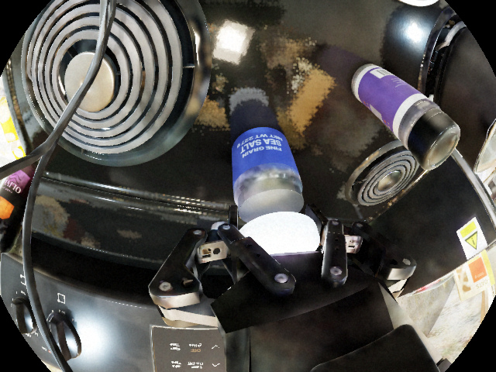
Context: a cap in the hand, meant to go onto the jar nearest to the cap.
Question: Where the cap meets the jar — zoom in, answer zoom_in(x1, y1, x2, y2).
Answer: zoom_in(200, 160, 330, 290)
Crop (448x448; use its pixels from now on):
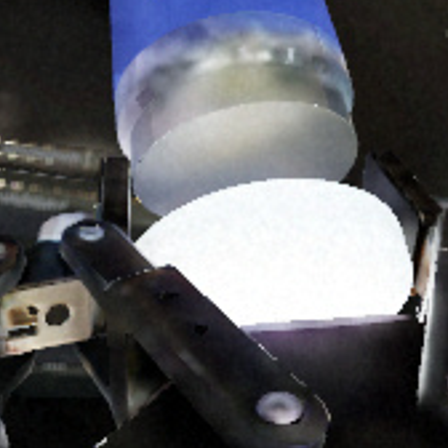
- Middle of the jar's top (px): (247, 174)
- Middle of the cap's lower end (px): (264, 273)
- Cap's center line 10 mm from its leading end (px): (271, 309)
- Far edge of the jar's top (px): (257, 224)
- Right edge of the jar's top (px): (359, 150)
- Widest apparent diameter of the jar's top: 230 px
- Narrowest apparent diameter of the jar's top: 118 px
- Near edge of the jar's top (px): (234, 106)
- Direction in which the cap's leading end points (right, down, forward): [-0.05, -0.64, 0.77]
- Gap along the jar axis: 27.0 mm
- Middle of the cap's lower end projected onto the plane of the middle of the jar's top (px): (245, 175)
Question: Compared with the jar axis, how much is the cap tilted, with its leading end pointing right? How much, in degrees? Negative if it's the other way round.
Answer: 1
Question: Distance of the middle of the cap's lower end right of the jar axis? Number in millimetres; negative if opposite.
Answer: -0.6
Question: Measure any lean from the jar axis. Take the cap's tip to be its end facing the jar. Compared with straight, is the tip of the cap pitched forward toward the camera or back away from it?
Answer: The tip is pitched back away from the camera.
